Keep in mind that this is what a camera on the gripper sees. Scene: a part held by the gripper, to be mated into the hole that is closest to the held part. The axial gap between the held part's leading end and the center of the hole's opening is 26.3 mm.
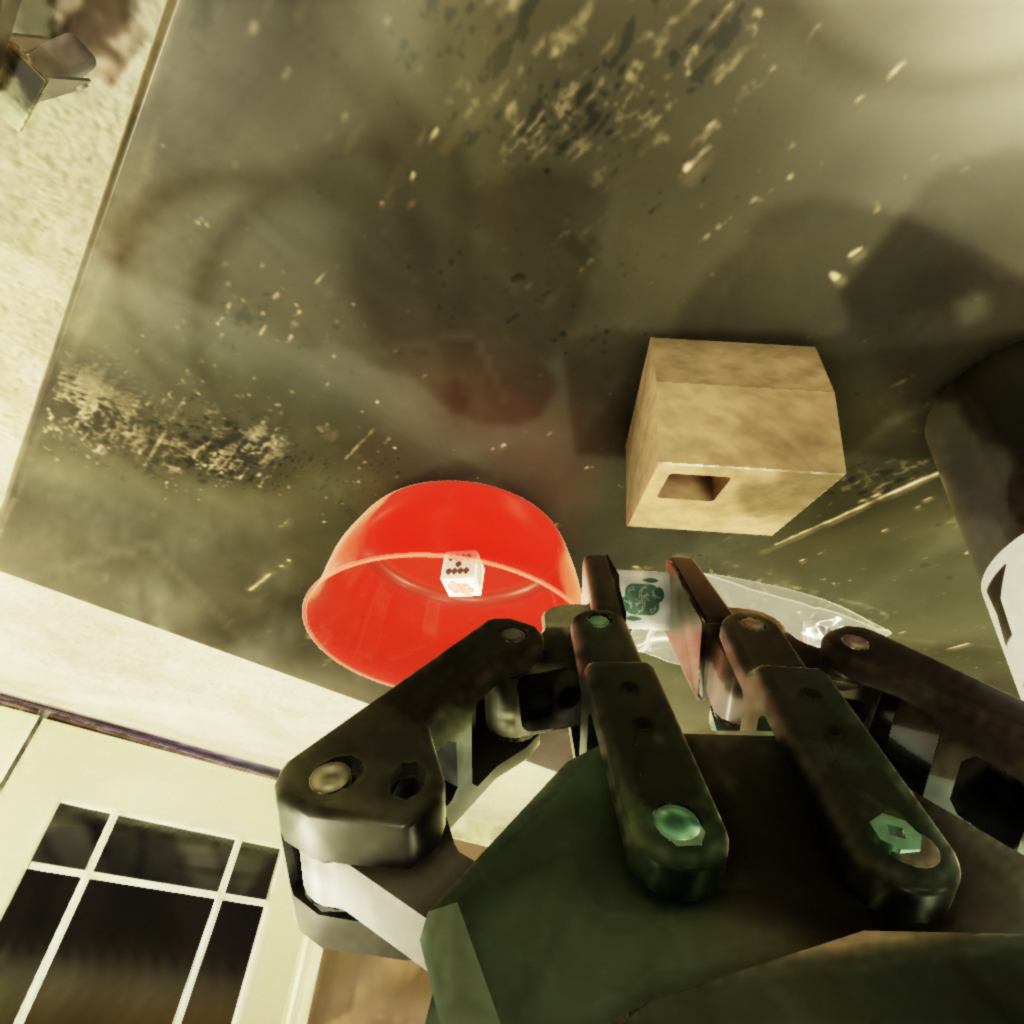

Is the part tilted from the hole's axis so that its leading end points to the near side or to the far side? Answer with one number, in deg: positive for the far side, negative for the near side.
-10.8

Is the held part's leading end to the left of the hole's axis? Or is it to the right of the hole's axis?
left

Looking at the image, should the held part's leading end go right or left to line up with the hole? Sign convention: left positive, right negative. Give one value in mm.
-16.3

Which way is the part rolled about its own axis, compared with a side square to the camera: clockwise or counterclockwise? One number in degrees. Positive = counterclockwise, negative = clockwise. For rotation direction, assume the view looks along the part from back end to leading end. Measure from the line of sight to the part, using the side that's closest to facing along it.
-10.9
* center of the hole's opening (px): [692, 488]
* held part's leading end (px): [636, 572]
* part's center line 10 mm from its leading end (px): [636, 608]
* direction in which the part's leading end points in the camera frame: [0.05, -0.98, 0.19]
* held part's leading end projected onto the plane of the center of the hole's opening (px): [636, 489]
